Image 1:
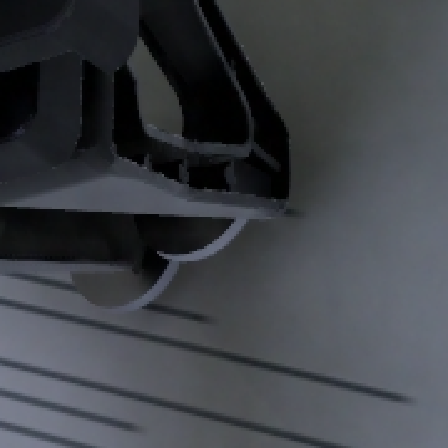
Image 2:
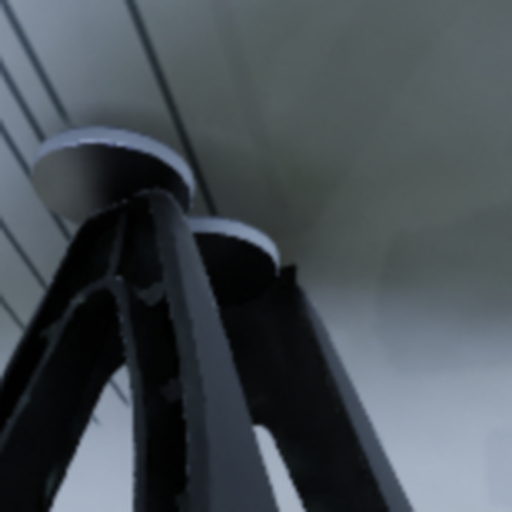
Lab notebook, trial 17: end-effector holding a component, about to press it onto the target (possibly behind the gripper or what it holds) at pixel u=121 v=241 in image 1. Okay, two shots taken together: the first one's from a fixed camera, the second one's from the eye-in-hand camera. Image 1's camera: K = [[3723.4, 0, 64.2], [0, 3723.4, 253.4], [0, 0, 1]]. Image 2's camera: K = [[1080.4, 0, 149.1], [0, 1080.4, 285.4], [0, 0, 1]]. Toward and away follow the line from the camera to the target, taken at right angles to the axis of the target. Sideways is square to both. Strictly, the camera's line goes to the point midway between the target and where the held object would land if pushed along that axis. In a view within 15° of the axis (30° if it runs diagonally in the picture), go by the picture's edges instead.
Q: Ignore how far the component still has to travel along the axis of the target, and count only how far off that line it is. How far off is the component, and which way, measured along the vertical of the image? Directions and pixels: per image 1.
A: 10.5 mm toward the top
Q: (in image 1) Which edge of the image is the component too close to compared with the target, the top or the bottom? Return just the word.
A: top
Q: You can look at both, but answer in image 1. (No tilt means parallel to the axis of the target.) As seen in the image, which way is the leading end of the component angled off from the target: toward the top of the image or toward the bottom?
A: bottom
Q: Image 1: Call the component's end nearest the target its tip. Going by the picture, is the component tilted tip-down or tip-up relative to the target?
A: tip-down
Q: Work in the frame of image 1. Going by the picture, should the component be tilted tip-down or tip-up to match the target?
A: tip-up
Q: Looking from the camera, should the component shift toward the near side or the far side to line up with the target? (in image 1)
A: Far side
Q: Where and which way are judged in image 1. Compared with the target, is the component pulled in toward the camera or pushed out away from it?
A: Pulled in
